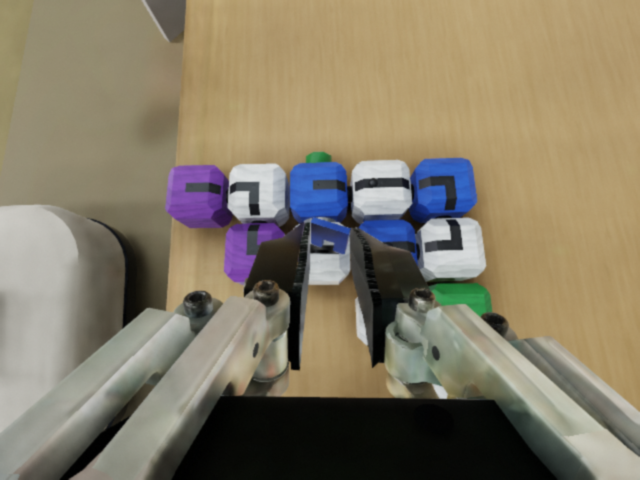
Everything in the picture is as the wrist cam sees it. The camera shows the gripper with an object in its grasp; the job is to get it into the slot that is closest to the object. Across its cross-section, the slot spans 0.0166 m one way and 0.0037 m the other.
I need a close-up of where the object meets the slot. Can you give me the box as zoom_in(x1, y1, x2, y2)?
zoom_in(280, 190, 380, 290)
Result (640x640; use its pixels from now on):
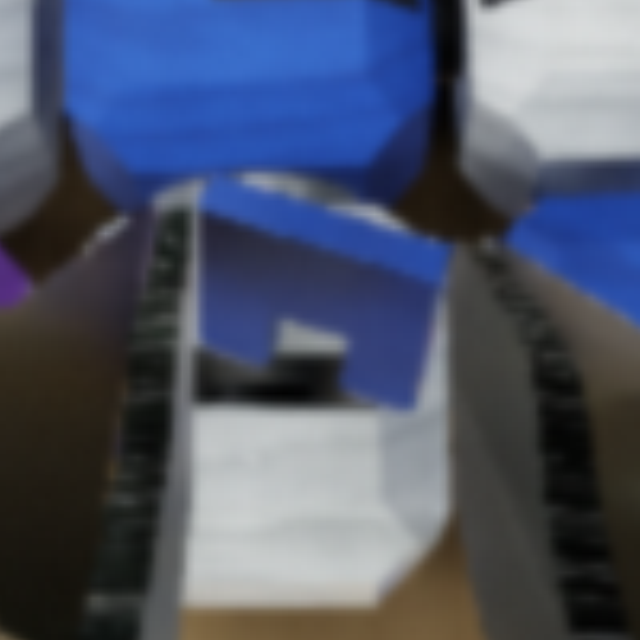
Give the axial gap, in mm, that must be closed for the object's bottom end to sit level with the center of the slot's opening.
Hard to tell when looking along the axis: roughly 0 to 14 mm. A look from the side would help.
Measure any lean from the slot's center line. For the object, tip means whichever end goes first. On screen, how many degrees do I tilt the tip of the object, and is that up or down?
13°, up
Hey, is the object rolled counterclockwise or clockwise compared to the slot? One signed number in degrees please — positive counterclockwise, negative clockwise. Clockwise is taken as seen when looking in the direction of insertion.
-19
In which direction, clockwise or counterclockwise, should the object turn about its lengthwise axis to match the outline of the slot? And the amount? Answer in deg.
19° counterclockwise
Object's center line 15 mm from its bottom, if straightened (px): (308, 330)
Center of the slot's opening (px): (252, 378)
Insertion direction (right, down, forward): [0.03, 0.22, 0.97]
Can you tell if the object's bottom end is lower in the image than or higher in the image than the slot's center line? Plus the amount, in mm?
0.6 mm lower
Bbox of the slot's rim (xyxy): [138, 351, 366, 405]
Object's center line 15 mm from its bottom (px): (319, 280)
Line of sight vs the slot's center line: 11°
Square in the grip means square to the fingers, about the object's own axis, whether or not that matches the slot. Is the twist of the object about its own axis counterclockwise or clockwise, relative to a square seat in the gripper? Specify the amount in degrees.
18° clockwise
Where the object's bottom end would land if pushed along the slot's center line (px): (310, 386)
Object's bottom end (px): (309, 376)
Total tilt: 14°
